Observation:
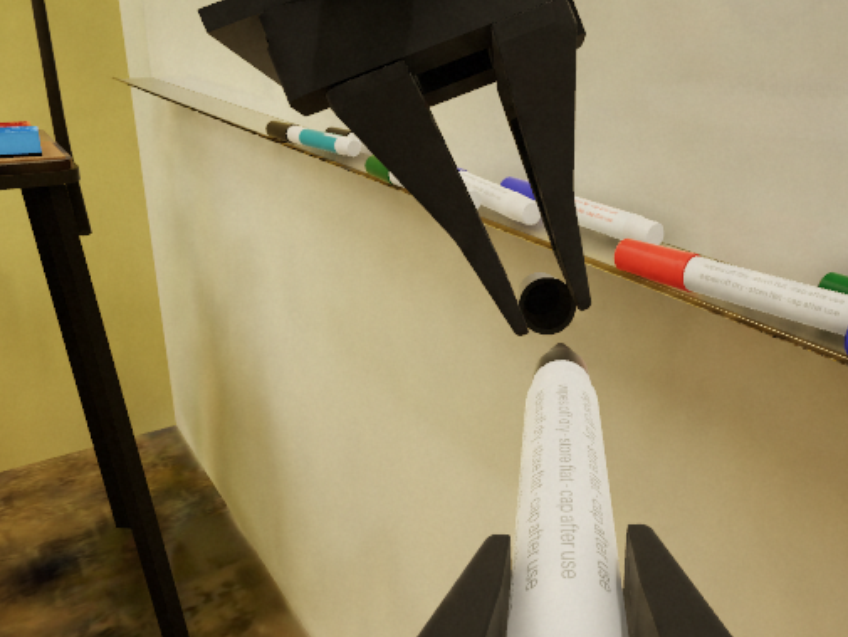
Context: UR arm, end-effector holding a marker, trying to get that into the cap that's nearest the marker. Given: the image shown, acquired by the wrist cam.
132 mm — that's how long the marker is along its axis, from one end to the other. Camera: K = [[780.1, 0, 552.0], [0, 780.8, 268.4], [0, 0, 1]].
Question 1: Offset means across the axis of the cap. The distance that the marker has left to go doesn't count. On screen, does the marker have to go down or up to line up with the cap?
Up
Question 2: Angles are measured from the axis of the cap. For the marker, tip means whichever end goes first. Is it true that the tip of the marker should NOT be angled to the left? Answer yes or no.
no
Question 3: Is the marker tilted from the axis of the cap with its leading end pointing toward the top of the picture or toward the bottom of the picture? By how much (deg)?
11° up
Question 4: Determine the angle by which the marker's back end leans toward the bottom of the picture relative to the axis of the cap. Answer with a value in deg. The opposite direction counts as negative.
11
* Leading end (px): (560, 346)
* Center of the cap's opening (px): (547, 306)
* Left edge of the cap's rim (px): (523, 306)
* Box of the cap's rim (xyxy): [524, 283, 570, 329]
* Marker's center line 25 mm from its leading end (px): (561, 384)
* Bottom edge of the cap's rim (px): (547, 329)
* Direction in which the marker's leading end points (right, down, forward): [0.00, -0.26, 0.97]
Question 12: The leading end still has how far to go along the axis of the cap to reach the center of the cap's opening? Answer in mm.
Unclear from nearly end-on: about 26 to 51 mm. A look from the side would settle it.
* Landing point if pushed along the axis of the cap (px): (550, 328)
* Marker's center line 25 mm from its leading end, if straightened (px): (570, 364)
